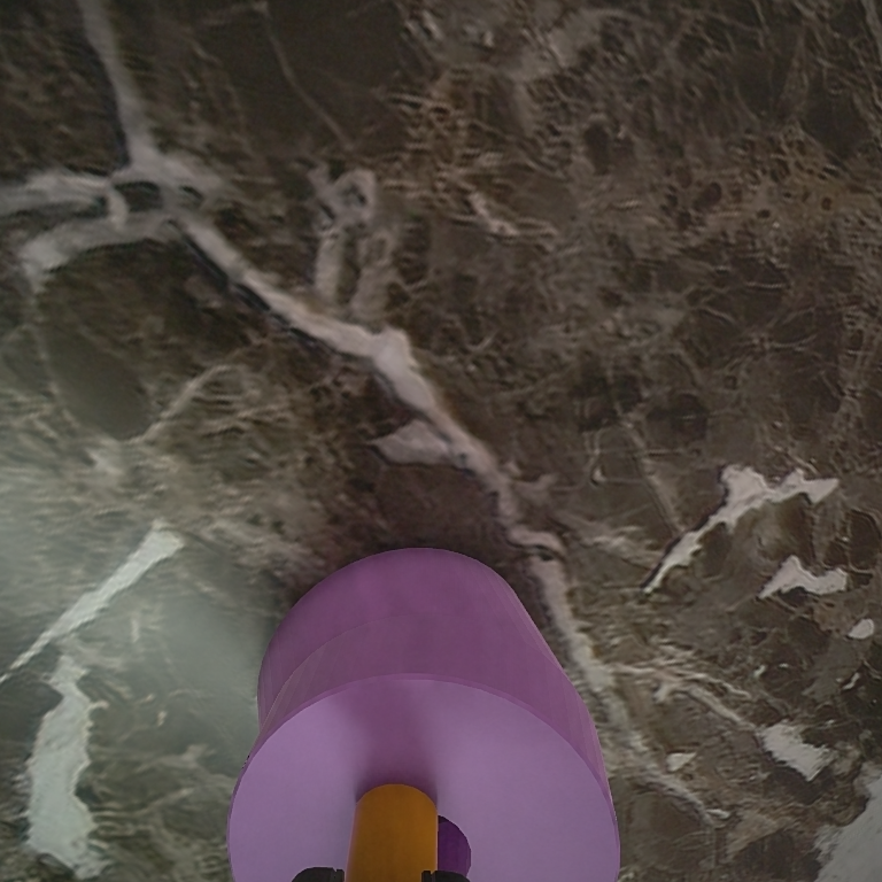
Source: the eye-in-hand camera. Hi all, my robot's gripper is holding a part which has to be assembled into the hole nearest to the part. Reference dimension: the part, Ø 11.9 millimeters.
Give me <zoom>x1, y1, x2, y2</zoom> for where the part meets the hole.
<zoom>260, 612, 530, 882</zoom>
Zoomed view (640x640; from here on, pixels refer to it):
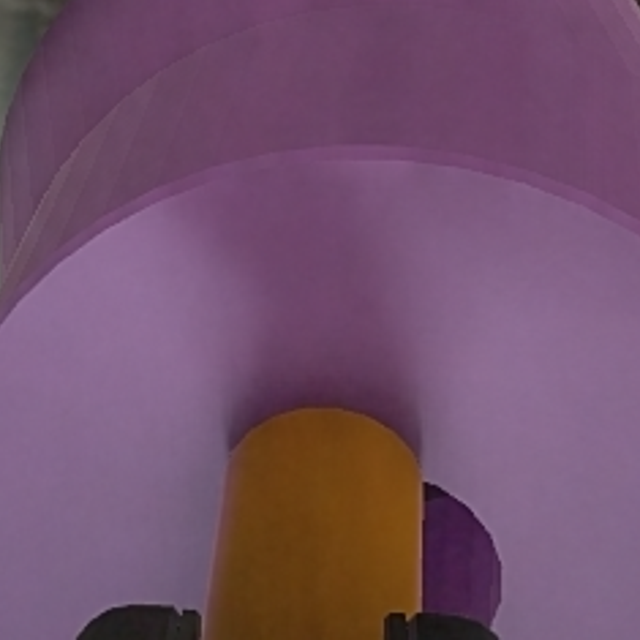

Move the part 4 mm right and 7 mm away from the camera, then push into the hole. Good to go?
Not yet. Swing the part's back end 3° left and 5° toward the camera, pivoting on its leading end. Then make that move, and guide it straight in.
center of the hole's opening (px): [381, 577]
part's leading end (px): [324, 473]
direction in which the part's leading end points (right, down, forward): [0.01, -0.32, 0.95]
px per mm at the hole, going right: 16.3

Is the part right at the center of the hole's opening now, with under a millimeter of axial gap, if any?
yes
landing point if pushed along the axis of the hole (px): [325, 466]
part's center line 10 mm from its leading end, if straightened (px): [304, 593]
